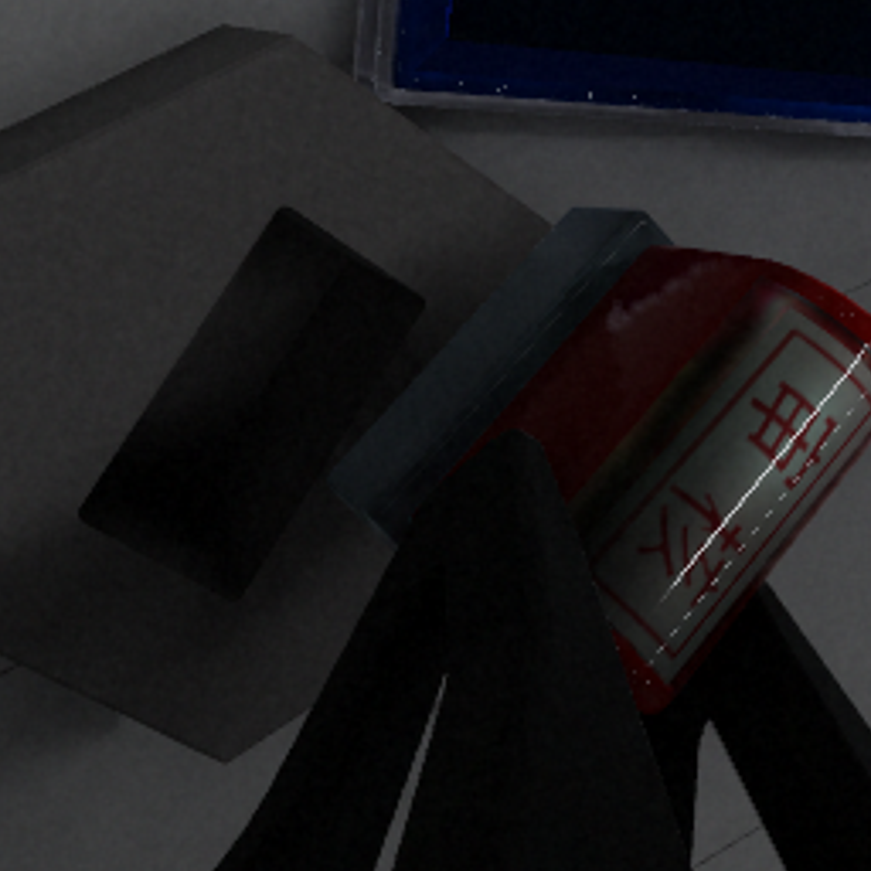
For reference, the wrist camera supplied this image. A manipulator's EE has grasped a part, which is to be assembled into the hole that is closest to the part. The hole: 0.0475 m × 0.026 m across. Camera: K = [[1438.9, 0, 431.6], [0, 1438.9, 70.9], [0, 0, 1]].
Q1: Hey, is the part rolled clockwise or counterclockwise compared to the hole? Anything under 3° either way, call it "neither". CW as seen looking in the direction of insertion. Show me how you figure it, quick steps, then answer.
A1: Across its leading end, its midline runs from [390, 549] to [636, 268]
Matched to the hole, that would run from [421, 573] to [608, 243]
So it's rolled about 13° clockwise
Answer: Clockwise
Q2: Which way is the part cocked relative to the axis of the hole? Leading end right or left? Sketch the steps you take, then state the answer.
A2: Leading end at [517, 403]
50 mm back along its center line: [739, 490]
If it were straight, that would be at [772, 561]
The difference has a component of 31.2 px left
At about 9.59 px/mm, that's 31.2 / 9.59 = 3.3 mm
Its rear end leans asin(3.3 / 50) = 4° that way, so its leading end points right
Answer: Right
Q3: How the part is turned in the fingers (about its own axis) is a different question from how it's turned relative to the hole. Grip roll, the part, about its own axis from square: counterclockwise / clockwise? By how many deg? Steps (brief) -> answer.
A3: Across its leading end, its midline runs from [390, 549] to [636, 268]
Square in the fingers, that would run from [423, 574] to [607, 242]
So it's rolled about 13° clockwise
Answer: 13° clockwise
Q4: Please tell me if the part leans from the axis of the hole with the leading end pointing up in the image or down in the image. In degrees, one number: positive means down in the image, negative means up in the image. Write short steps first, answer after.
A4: Leading end at [517, 403]
50 mm back along its center line: [739, 490]
If it were straight, that would be at [772, 561]
The difference has a component of 74.1 px up in the image
At about 11.08 px/mm, that's 74.1 / 11.08 = 6.7 mm
Its rear end leans asin(6.7 / 50) = 8° that way, so its leading end points down in the image
Answer: 8
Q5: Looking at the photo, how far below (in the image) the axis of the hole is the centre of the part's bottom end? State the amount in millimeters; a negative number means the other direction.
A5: -5.4
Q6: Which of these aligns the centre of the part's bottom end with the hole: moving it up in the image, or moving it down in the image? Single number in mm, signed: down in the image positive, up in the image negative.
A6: 5.4
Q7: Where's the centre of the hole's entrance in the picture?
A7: [259, 403]
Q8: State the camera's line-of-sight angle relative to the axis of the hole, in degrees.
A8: 23
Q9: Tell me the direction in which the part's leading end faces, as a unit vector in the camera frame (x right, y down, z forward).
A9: [-0.33, 0.07, 0.94]
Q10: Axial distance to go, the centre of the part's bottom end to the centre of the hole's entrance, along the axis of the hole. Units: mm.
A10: 29.2 mm
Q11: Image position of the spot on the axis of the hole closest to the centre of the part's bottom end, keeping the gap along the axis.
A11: [332, 475]
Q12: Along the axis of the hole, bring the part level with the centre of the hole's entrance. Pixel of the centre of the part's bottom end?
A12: [423, 345]
